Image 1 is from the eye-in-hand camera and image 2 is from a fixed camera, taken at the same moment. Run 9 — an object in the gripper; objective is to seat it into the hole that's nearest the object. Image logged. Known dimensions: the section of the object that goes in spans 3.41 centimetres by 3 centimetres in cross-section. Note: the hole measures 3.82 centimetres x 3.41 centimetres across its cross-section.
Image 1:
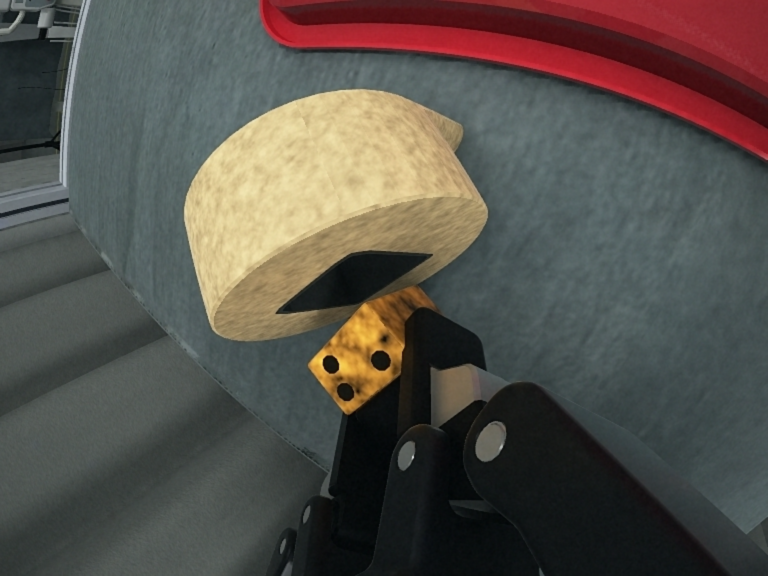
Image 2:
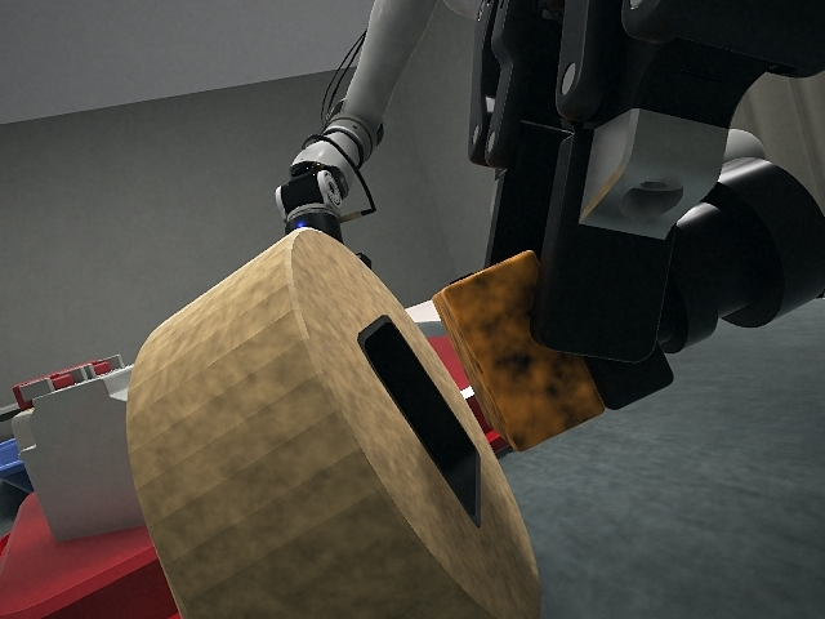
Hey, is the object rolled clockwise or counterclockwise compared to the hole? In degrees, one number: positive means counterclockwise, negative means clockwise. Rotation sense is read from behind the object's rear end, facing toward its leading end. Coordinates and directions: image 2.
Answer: -3
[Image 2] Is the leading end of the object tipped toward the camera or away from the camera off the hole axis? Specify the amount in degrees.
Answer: Toward, 15 deg
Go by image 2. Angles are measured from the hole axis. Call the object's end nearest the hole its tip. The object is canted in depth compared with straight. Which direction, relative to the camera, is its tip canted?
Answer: Toward the camera
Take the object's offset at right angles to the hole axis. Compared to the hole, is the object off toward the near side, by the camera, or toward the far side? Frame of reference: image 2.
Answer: Toward the near side, 1.4 mm.
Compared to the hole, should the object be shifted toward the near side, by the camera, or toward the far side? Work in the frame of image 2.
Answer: Toward the far side, 1.4 mm.
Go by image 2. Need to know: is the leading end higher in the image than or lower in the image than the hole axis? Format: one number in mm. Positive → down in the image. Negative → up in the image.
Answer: -2.3
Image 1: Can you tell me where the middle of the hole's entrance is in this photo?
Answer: (356, 283)
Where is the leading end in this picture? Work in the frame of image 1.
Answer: (364, 321)
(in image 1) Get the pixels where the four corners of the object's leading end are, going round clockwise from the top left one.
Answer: (364, 301), (417, 282), (364, 336), (304, 365)
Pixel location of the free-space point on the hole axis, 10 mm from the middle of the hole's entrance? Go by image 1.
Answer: (369, 313)
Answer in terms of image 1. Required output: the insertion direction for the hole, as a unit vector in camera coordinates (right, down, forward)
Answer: [-0.40, -0.88, 0.23]
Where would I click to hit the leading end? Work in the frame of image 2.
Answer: (468, 366)
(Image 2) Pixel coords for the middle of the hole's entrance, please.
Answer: (426, 405)
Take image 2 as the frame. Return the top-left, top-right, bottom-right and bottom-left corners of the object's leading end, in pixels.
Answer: (429, 297), (443, 288), (518, 455), (489, 428)
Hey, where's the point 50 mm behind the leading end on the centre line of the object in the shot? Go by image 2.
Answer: (683, 267)
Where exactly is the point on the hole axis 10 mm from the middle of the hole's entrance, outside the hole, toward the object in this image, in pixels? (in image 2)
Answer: (466, 381)
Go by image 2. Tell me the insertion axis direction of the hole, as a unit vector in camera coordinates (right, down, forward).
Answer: [-0.83, 0.53, 0.17]
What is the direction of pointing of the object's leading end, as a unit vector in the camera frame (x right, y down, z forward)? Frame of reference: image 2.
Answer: [-0.91, 0.41, -0.06]
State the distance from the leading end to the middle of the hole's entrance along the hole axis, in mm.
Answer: 12.1 mm
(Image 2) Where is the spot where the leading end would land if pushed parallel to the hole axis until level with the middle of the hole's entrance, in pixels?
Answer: (419, 396)
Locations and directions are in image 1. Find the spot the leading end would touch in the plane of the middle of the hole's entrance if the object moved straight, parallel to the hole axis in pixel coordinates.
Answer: (348, 285)
